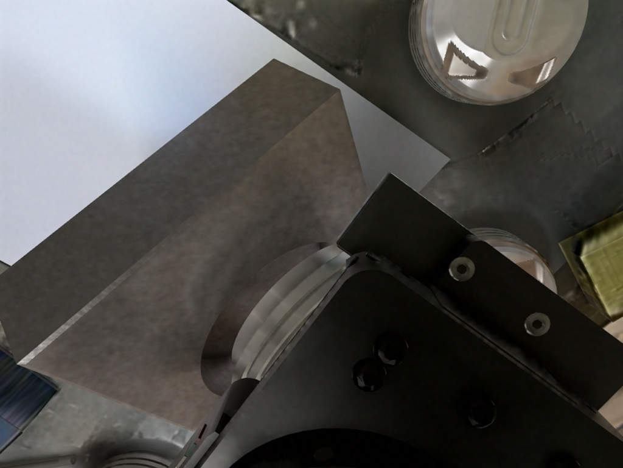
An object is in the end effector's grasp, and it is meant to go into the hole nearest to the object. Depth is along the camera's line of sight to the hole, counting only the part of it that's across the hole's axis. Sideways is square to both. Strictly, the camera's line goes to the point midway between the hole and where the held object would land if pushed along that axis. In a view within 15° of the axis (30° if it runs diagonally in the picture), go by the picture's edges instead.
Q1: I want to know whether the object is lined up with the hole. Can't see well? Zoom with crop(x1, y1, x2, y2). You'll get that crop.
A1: crop(100, 118, 450, 468)
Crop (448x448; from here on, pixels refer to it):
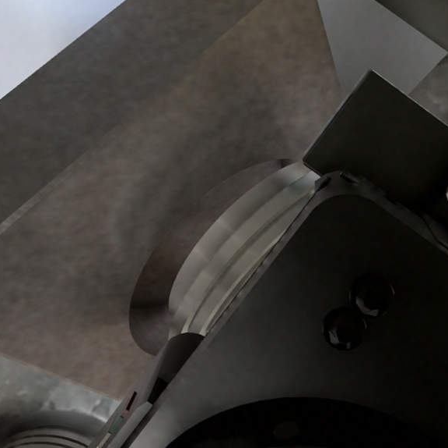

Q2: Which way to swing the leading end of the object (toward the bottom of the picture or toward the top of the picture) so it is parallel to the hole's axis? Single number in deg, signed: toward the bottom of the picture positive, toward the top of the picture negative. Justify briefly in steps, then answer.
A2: Leading end at (257,244)
10 mm back along its center line: (277,265)
If it were straight, that would be at (277,263)
The difference has a component of 0.8 px toward the bottom of the picture
At about 3.18 px/mm, that's 0.8 / 3.18 = 0.3 mm
Its tail end leans asin(0.3 / 10) = 2° that way, so its leading end points toward the top of the picture
So: 2

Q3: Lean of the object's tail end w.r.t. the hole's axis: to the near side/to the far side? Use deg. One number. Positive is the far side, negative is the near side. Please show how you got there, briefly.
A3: Leading end at (257,244)
10 mm back along its center line: (277,265)
If it were straight, that would be at (277,263)
The difference has a component of 2.2 px to the far side
At about 1.43 px/mm, that's 2.2 / 1.43 = 1.5 mm
Its tail end leans asin(1.5 / 10) = 9° that way, so its leading end points to the near side
So: 9

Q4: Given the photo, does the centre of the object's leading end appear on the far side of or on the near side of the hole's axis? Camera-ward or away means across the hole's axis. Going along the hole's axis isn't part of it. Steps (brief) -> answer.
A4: Leading end at (257,244), hole at (237,262)
Gap along the axis ≈ 6.8 mm
Pushed straight in, it lands at (244,231)
Its miss has a component of 16.4 px to the near side
Scale that way ≈ 1.49 px/mm
Offset = 16.4 / 1.49 = 11.0 mm
So: near side
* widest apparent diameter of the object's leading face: 218 px
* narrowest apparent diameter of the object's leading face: 78 px
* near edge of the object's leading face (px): (226,210)
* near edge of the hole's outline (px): (184,212)
